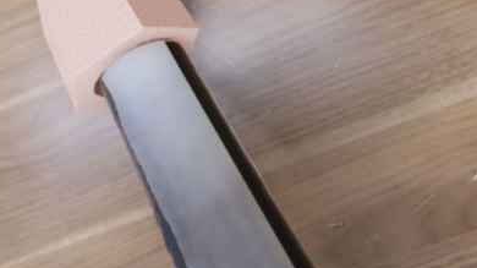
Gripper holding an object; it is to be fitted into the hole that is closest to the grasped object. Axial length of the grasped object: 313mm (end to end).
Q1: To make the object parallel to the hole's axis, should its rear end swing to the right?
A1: yes

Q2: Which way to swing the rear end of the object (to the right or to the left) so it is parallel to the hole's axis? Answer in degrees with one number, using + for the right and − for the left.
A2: 2

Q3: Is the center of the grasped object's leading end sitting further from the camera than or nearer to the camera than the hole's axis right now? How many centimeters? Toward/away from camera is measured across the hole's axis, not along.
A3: 0.7 cm nearer

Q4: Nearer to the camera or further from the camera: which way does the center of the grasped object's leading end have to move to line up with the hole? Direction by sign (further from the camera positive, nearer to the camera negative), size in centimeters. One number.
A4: 0.7

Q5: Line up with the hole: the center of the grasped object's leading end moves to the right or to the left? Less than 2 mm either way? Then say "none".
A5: left

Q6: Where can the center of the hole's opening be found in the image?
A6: [136, 71]

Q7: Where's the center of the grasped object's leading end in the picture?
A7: [141, 66]

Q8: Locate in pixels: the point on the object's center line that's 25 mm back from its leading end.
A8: [163, 108]

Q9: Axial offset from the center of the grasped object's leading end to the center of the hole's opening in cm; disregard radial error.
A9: 0.2 cm

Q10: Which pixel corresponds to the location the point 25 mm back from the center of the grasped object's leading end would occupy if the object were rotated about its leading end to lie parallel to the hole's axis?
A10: [164, 107]

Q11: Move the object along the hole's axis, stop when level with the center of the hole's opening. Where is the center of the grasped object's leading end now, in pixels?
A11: [140, 63]
